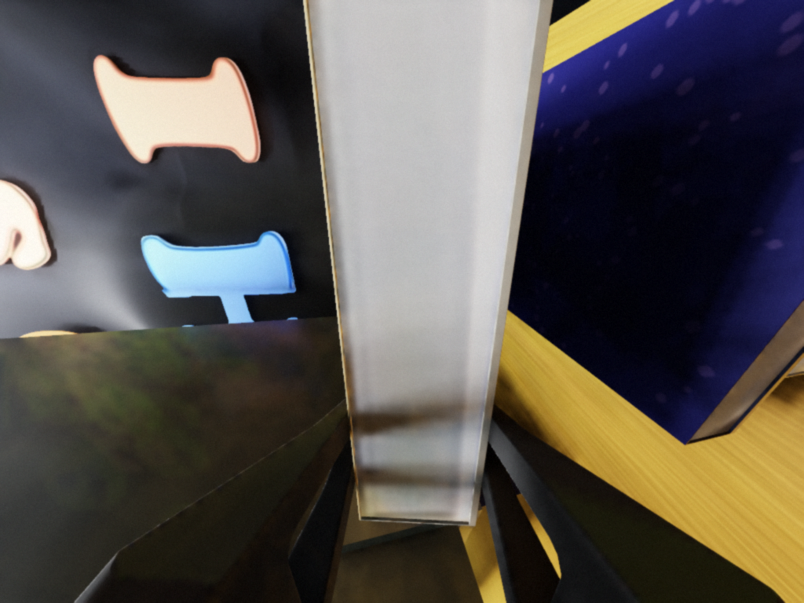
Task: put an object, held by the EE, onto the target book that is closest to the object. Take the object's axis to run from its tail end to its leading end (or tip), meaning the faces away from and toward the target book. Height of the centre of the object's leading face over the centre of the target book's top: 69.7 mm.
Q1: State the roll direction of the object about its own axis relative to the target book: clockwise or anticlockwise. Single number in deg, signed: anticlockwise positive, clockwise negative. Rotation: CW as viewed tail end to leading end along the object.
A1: 6

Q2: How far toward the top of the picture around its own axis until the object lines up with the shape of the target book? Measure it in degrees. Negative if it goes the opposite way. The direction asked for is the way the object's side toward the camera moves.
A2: -6

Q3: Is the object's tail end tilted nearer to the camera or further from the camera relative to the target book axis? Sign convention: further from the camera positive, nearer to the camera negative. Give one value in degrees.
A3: 15

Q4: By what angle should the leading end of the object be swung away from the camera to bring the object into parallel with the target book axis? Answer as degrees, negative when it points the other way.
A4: 15

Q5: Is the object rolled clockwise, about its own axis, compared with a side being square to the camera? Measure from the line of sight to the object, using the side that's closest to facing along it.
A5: Yes

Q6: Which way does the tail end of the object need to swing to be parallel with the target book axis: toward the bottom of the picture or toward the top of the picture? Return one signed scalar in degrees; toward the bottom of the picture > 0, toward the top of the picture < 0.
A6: 0

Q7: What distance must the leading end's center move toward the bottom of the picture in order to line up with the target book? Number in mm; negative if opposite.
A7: -33

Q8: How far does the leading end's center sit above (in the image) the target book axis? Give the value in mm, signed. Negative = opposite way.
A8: -33

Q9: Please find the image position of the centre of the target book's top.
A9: (530, 208)

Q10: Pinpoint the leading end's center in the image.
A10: (445, 251)

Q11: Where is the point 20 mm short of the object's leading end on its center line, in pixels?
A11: (419, 251)

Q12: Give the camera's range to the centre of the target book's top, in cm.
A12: 23.2 cm

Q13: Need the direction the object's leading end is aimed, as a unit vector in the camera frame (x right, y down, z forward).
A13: [1.00, 0.01, -0.05]

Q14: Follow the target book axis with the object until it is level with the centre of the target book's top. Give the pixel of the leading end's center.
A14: (524, 250)
